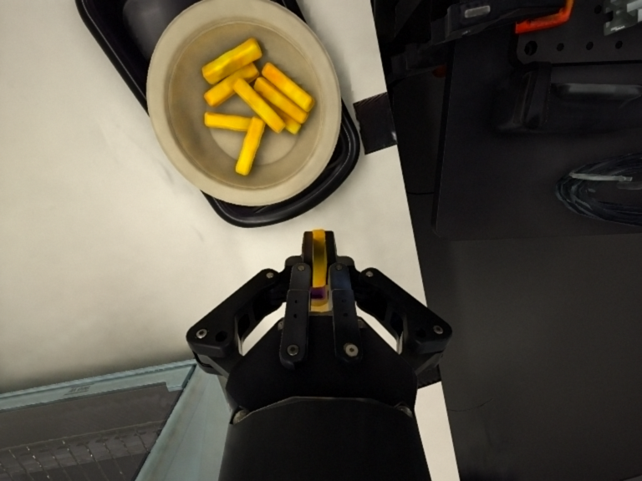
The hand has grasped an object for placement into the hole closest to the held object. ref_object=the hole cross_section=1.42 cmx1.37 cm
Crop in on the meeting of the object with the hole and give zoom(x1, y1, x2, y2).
zoom(260, 250, 360, 350)
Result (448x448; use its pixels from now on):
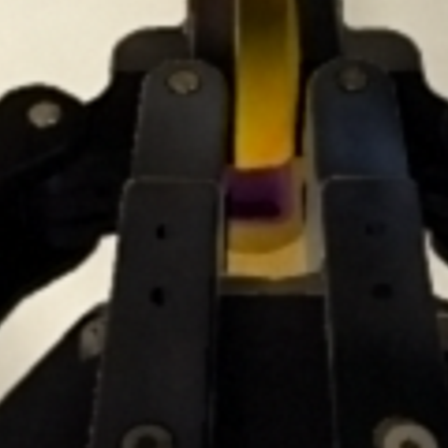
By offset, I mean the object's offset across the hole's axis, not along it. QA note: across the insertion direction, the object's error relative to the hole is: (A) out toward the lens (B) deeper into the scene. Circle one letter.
A
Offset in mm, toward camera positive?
5 mm
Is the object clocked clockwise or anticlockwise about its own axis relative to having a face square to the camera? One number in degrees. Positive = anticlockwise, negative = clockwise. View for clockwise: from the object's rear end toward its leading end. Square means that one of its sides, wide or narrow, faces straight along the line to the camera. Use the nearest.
10.8
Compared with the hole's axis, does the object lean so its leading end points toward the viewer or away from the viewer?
toward
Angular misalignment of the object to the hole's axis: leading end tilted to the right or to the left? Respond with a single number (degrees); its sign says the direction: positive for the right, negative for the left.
0.6
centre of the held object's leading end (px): (256, 150)
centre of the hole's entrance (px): (251, 188)
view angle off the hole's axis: 27.1°
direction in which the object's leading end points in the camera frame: [-0.03, 0.79, 0.61]
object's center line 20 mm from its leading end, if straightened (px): (259, 95)
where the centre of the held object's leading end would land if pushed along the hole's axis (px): (254, 211)
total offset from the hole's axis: 5 mm
